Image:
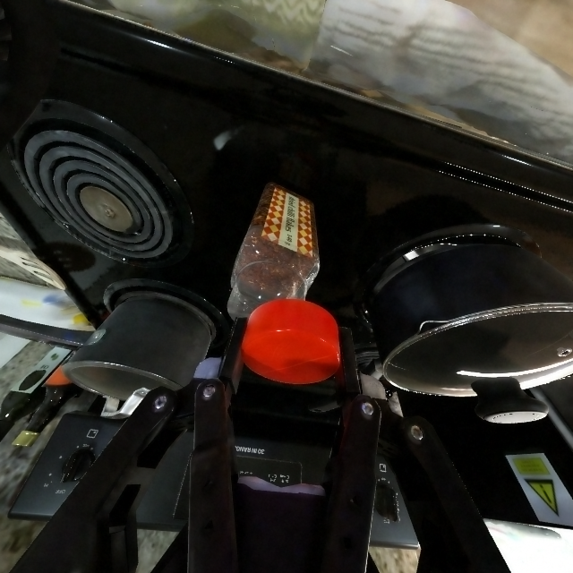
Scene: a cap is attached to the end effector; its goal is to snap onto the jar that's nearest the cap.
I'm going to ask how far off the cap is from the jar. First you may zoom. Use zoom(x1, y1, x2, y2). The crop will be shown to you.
zoom(180, 230, 390, 440)
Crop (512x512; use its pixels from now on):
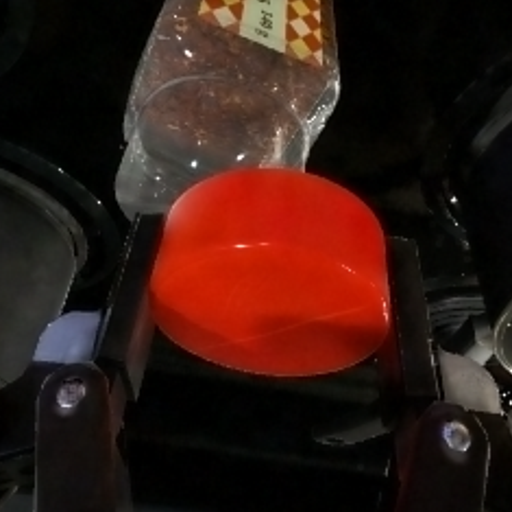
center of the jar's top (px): (209, 205)
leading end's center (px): (273, 243)
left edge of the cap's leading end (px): (165, 228)
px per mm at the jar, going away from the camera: 2.3
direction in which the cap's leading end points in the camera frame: [0.10, -0.65, 0.75]
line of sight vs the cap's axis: 53°
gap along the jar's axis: 7 mm
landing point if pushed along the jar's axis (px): (274, 221)

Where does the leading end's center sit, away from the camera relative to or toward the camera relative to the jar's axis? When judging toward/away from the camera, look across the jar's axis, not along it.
away

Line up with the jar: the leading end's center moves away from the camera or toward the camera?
toward

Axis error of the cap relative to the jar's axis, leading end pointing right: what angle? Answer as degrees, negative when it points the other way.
+2

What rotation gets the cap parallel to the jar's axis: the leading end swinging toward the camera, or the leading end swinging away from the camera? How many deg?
toward, 4°

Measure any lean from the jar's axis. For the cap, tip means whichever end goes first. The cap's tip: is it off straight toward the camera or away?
Away, by 4°.
